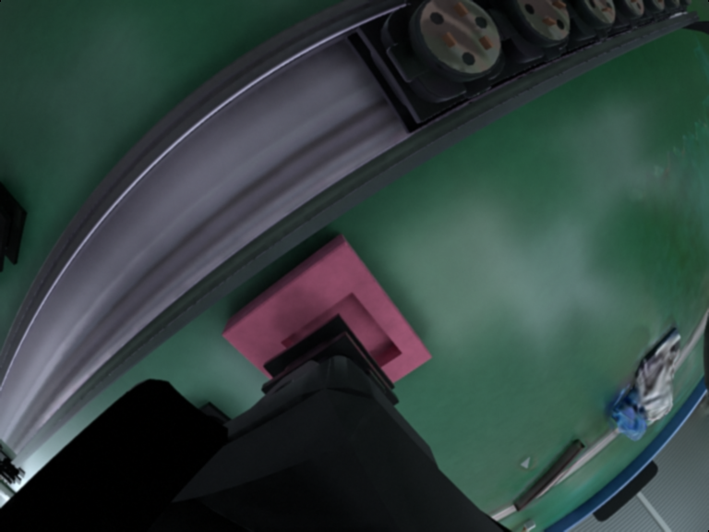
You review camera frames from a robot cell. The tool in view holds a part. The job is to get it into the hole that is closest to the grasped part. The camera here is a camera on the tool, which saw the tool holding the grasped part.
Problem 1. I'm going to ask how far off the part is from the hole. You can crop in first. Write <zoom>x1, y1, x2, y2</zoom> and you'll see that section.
<zoom>220, 250, 500, 530</zoom>
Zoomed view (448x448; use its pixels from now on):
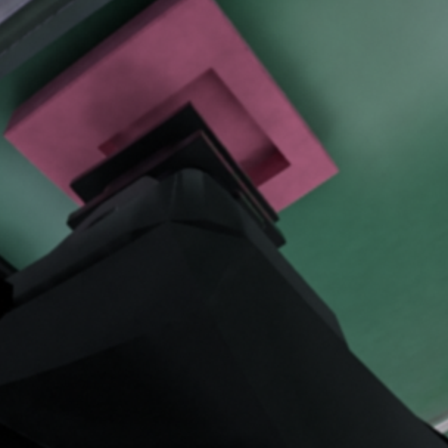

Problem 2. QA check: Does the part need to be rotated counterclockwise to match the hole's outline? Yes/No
Yes

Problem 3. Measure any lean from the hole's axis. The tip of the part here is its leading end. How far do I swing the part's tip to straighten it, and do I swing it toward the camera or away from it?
11.2°, toward the camera

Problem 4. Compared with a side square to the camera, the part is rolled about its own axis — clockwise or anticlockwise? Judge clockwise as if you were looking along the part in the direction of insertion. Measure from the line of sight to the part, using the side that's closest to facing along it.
Anticlockwise

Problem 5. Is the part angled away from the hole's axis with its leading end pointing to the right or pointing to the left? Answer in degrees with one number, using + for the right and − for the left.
1.9

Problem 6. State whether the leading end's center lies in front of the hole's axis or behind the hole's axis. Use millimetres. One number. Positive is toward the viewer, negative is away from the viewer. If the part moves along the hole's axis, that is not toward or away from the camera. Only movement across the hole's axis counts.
-0.7

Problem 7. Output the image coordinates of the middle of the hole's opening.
[198, 158]

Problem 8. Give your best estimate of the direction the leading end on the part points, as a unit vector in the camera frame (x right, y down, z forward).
[-0.10, -0.15, 0.98]

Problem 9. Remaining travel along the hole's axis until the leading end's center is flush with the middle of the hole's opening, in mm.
17.4 mm

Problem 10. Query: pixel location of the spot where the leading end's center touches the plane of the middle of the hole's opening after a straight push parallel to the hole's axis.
[171, 164]
